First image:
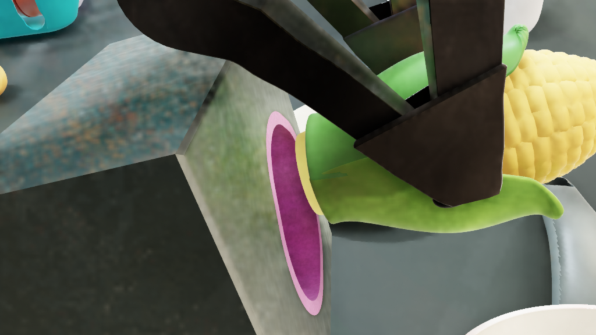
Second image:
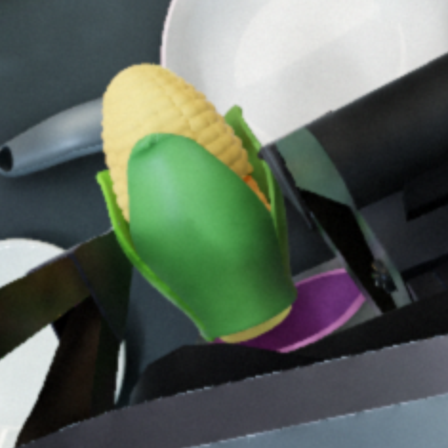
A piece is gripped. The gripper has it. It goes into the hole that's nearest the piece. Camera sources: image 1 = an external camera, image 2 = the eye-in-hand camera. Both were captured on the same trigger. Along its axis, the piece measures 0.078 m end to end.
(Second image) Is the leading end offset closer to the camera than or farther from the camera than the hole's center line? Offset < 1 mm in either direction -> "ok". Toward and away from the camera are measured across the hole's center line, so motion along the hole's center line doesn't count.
Closer
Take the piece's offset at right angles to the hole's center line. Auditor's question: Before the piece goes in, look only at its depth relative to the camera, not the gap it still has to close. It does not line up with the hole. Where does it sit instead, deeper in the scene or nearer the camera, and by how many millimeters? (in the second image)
Nearer the camera, 3.0 mm
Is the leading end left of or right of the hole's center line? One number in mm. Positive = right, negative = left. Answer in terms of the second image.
-9.7
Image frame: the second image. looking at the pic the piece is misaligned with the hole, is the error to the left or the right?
to the left
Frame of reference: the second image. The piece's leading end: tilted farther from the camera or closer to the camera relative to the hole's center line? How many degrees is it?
Farther, 3°
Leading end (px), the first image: [307, 174]
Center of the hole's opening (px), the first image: [299, 209]
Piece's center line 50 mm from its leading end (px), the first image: [500, 127]
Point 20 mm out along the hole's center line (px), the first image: [376, 194]
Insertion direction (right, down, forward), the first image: [-0.96, 0.21, 0.19]
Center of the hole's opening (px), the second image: [289, 312]
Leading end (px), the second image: [255, 321]
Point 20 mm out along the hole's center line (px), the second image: [258, 250]
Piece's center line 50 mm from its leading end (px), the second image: [176, 162]
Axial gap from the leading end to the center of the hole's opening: 3.0 mm
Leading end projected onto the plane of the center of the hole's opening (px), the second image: [260, 330]
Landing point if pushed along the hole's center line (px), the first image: [297, 176]
